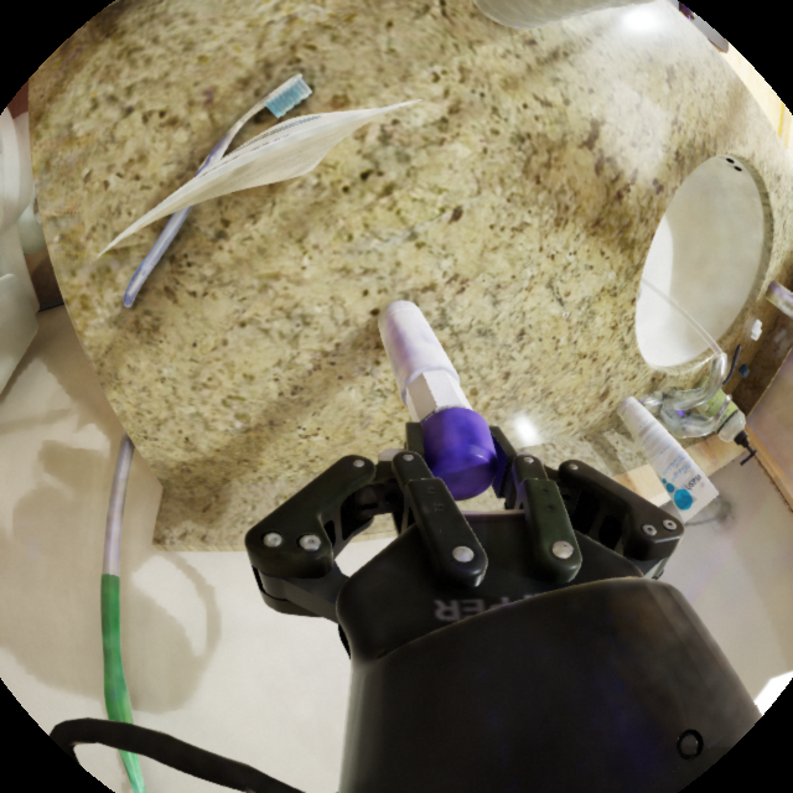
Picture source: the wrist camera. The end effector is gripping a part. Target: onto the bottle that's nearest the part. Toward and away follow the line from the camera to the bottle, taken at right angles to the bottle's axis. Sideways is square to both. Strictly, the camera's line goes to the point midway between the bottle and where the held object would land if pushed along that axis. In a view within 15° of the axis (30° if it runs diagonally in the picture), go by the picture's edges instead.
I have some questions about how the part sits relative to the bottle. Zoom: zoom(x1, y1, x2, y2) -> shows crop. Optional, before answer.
zoom(370, 360, 510, 500)
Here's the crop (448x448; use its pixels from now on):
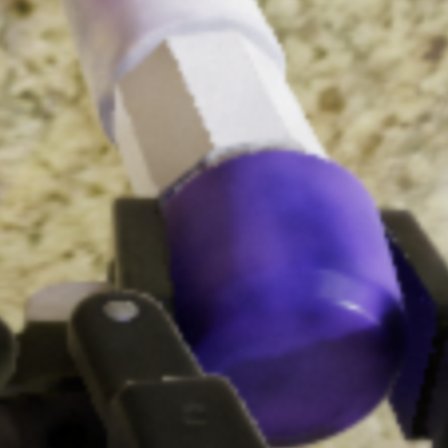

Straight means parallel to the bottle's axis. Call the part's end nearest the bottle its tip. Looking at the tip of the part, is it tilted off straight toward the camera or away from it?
Away

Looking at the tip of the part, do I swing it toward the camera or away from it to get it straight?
Toward

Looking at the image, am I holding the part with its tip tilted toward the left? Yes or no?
No

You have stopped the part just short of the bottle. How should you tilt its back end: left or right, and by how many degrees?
Right, 9°

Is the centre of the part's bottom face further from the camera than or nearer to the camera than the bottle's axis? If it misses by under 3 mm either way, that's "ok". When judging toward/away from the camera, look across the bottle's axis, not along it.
ok

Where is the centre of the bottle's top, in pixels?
[242, 207]

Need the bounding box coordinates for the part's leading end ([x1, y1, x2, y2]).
[150, 144, 376, 314]

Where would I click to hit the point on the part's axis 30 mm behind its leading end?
[290, 380]

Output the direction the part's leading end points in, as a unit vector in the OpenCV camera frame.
[0.01, -0.58, 0.81]

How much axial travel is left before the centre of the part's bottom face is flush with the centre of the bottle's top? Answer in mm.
6.4 mm

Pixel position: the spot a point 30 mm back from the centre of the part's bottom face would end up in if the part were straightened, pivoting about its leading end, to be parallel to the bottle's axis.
[332, 390]

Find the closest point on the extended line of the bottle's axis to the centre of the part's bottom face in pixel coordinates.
[255, 236]

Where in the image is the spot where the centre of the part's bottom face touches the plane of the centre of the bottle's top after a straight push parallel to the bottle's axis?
[252, 206]
